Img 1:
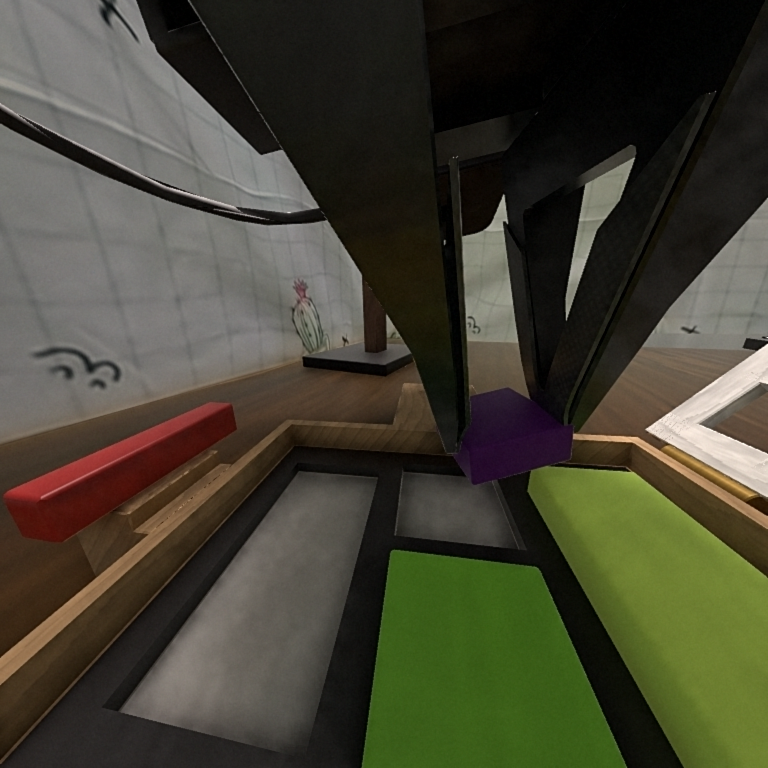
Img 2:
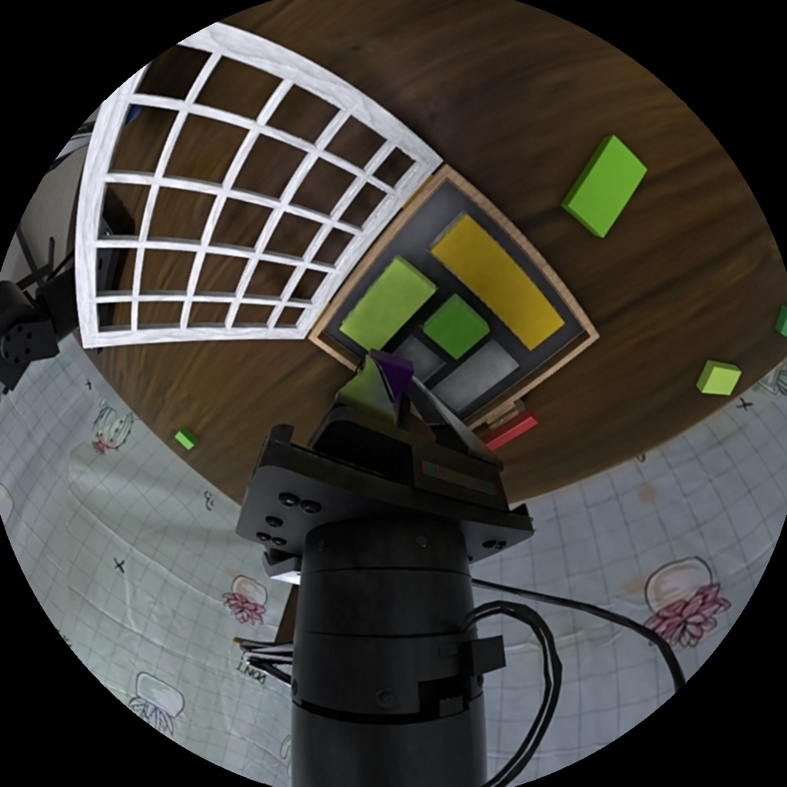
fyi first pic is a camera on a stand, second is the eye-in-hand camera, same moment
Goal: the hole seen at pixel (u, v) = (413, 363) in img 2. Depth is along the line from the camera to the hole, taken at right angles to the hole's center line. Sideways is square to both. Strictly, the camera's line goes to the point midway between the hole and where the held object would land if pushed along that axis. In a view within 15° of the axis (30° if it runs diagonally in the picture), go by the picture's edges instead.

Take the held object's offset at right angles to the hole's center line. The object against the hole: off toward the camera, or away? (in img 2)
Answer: away
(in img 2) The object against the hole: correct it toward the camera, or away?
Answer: toward the camera
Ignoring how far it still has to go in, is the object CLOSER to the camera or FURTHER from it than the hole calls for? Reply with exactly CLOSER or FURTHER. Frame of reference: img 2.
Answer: FURTHER
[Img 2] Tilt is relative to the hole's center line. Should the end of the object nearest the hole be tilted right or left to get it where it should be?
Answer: right
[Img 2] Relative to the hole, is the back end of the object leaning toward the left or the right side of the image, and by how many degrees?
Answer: Toward the right side, 11 degrees
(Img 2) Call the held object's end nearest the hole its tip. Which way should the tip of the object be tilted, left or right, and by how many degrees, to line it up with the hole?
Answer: Right, 11 degrees
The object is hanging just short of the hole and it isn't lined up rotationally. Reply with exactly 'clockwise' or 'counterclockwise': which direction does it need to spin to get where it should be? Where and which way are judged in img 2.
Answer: clockwise
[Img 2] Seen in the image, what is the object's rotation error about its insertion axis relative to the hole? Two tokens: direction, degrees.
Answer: anticlockwise 16
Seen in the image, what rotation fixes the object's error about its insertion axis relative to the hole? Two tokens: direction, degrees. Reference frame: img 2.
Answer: clockwise 16
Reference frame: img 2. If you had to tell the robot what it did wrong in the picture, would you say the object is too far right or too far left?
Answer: I'd say it's too far left.
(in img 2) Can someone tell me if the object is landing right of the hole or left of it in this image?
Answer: It's landing left of it.
